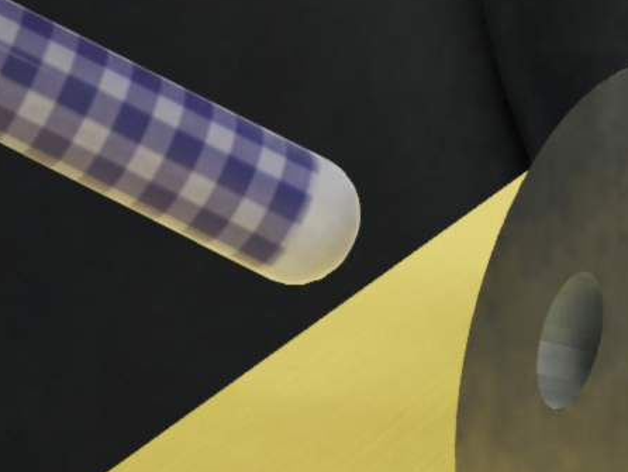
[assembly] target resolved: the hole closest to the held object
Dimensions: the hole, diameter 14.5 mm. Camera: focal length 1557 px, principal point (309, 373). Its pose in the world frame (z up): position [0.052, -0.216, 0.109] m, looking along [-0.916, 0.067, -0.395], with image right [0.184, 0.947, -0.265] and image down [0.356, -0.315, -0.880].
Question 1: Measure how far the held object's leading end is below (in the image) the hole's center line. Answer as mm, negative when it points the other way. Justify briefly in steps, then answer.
Leading end at (348, 245), hole at (568, 340)
Gap along the axis ≈ 23.0 mm
Pushed straight in, it lands at (544, 293)
Its miss has a component of 39.3 px up in the image
Scale that way ≈ 9.41 px/mm
Offset = 39.3 / 9.41 = 4.2 mm
Answer: -4.2

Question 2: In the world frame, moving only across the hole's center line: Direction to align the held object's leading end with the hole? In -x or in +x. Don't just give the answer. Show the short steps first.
Move down in the image ≈ 4.2 mm, along [0.24, -0.52, -0.82]
Move away from the camera ≈ -9.1 mm, along [-0.97, -0.13, -0.20]
x: 4.2 × 0.24 + -9.1 × -0.97 = 9.8 mm
Answer: +x

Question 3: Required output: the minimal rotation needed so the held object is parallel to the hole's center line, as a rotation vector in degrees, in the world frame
[14, -1, -1]

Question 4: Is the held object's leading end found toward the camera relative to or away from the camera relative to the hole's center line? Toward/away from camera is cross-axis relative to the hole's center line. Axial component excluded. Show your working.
Leading end at (348, 245), hole at (568, 340)
Gap along the axis ≈ 23.0 mm
Pushed straight in, it lands at (544, 293)
Its miss has a component of 35.0 px away from the camera
Scale that way ≈ 3.84 px/mm
Offset = 35.0 / 3.84 = 9.1 mm
Answer: away

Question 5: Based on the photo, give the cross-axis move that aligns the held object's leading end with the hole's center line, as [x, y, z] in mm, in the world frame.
[9.8, -1.0, -1.6]

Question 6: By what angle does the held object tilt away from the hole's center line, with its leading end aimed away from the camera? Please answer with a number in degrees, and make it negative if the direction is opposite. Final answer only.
4

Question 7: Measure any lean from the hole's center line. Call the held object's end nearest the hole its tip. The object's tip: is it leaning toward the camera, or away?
away

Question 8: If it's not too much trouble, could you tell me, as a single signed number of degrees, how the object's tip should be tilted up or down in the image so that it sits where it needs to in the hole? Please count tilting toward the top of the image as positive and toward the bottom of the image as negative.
+13°
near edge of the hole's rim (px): (598, 348)
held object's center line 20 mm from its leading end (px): (182, 159)
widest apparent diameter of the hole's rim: 141 px
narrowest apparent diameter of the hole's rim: 59 px
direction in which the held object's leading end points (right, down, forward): [0.84, 0.41, 0.35]
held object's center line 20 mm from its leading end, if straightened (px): (164, 201)
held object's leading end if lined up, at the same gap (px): (362, 291)
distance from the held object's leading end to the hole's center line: 10.0 mm
